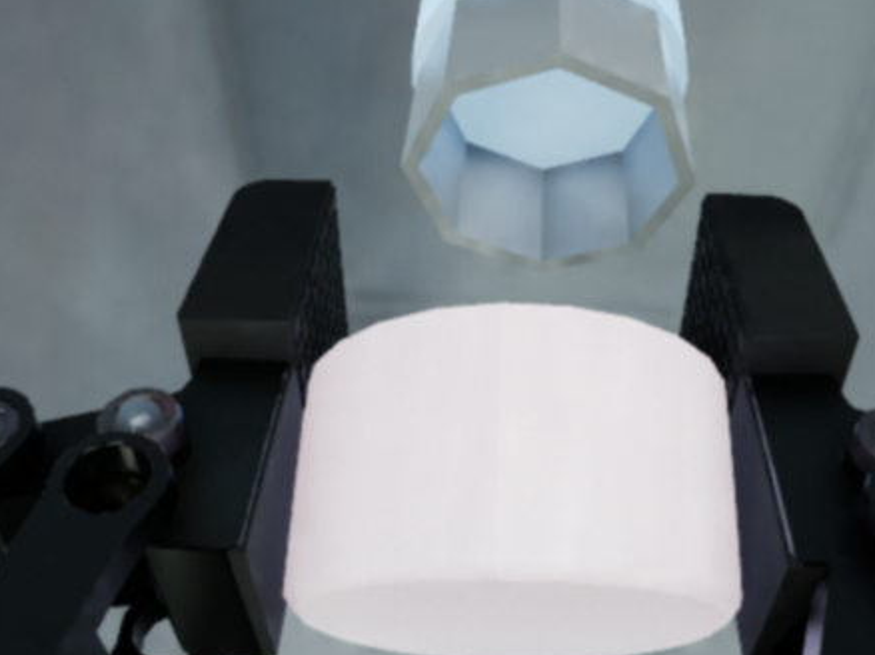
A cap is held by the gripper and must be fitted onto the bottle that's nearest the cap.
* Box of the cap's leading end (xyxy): [306, 302, 724, 480]
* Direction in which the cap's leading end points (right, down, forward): [0.03, -0.86, 0.52]
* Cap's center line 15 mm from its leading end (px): x=512, y=615
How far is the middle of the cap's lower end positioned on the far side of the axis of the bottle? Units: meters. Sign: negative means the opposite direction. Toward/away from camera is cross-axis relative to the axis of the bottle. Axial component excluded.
0.004
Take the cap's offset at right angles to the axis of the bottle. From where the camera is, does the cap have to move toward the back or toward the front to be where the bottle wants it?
front
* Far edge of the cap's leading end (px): x=515, y=480
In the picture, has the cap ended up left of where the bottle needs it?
Yes
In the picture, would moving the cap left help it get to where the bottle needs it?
No
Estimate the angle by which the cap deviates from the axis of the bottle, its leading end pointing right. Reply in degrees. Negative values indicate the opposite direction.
-1
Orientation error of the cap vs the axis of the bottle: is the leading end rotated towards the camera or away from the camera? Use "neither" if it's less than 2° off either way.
Towards
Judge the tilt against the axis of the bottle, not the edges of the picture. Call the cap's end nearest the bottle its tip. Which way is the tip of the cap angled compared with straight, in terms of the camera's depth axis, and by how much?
Toward the camera, 9°
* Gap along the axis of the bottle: 0.021 m
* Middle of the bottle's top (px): x=550, y=173
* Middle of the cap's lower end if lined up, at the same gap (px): x=547, y=379
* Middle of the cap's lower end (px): x=516, y=409
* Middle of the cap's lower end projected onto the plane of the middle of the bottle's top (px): x=524, y=206
